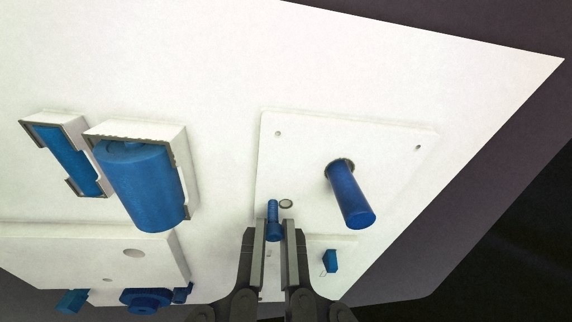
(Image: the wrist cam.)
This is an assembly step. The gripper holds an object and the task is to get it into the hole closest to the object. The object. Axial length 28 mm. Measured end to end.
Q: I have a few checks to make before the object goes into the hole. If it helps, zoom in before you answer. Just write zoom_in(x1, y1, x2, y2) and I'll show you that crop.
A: zoom_in(220, 160, 320, 260)
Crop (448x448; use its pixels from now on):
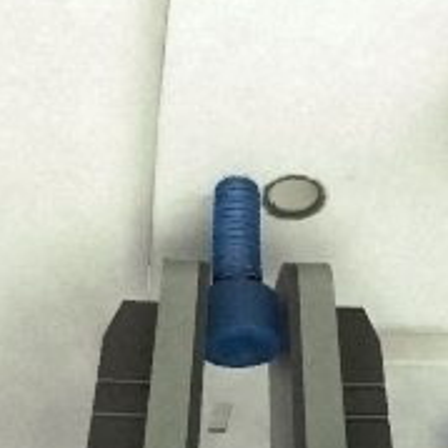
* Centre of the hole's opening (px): (293, 198)
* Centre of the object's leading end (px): (237, 190)
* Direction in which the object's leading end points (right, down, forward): [-0.07, -0.65, 0.75]
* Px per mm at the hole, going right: 5.7
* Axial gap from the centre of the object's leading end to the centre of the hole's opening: 1 mm
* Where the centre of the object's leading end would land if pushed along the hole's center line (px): (237, 186)
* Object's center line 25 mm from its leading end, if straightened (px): (238, 324)
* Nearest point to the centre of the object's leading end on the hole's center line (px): (293, 201)
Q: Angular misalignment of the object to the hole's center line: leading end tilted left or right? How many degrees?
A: 0°
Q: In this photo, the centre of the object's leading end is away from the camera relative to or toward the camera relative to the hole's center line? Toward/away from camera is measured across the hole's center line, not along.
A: Toward
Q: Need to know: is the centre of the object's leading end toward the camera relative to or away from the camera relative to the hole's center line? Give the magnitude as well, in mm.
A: Toward, 4 mm
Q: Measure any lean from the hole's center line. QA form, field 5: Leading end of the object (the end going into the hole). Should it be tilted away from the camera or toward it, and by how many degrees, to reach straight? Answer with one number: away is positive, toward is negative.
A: 4°
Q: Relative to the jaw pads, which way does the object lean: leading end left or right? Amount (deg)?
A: Left, 1°
